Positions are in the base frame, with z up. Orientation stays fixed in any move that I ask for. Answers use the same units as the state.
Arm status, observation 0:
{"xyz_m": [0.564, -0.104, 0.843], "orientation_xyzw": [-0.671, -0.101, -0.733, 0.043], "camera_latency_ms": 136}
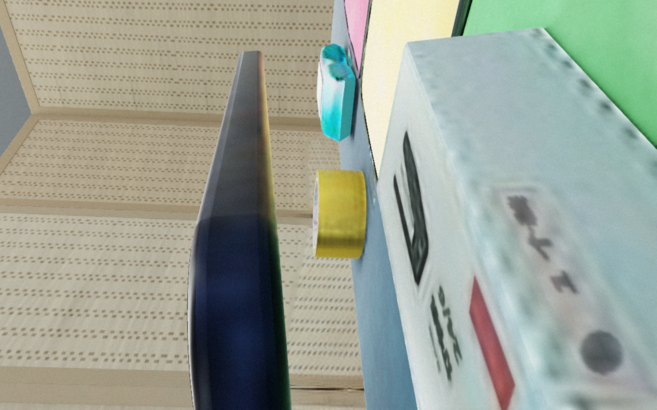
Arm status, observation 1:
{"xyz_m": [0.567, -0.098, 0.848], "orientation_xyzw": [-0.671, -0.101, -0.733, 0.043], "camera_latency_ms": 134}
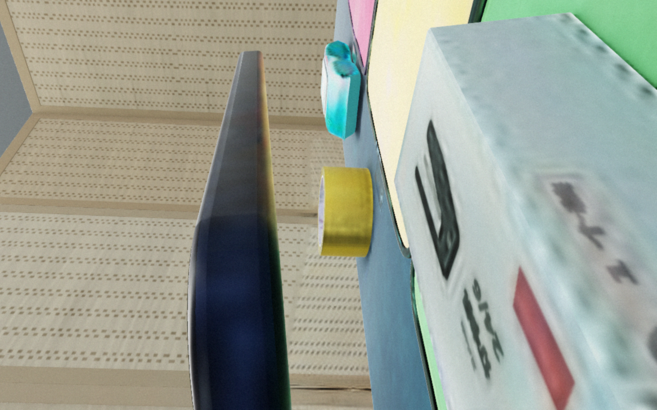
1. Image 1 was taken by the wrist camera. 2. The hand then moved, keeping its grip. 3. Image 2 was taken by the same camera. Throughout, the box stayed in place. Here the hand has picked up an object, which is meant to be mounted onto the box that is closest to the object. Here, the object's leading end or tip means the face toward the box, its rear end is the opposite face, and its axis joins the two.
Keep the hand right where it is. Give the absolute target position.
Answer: [0.567, -0.098, 0.848]
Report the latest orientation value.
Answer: [-0.671, -0.101, -0.733, 0.043]
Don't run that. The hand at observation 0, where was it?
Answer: [0.564, -0.104, 0.843]
